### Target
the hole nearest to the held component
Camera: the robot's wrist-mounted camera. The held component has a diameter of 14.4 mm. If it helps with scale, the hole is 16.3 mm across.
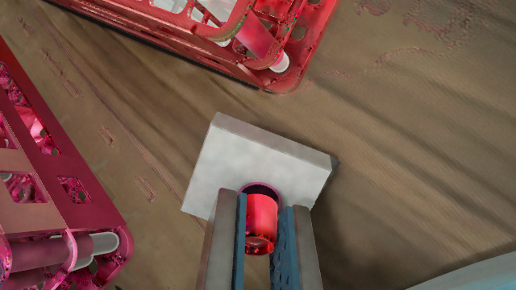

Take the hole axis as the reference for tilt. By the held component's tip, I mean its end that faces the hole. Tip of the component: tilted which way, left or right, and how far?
5° to the left

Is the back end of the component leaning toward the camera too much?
No

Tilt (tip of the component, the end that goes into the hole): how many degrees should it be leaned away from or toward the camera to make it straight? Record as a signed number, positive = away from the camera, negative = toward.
21°

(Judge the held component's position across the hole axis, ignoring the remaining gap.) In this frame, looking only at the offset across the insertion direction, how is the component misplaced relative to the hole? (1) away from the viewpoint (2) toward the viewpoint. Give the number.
2

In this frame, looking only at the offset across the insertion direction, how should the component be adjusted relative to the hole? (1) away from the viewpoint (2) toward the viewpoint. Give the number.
1
